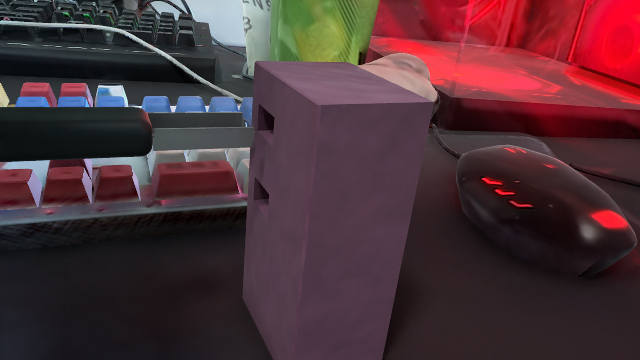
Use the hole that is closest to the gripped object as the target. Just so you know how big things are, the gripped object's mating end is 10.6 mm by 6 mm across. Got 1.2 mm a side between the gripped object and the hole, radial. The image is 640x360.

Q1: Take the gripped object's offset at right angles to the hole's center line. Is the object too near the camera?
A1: No
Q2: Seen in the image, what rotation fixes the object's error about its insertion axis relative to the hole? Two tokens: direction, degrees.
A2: anticlockwise 6
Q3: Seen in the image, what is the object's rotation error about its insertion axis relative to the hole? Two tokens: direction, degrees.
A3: clockwise 6
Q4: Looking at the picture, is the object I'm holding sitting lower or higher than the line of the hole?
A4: lower
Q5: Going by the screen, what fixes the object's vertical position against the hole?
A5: Bring it higher
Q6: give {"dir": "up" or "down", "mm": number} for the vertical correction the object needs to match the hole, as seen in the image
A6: {"dir": "up", "mm": 1}
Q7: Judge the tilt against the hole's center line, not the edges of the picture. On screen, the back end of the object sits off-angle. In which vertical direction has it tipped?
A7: Up
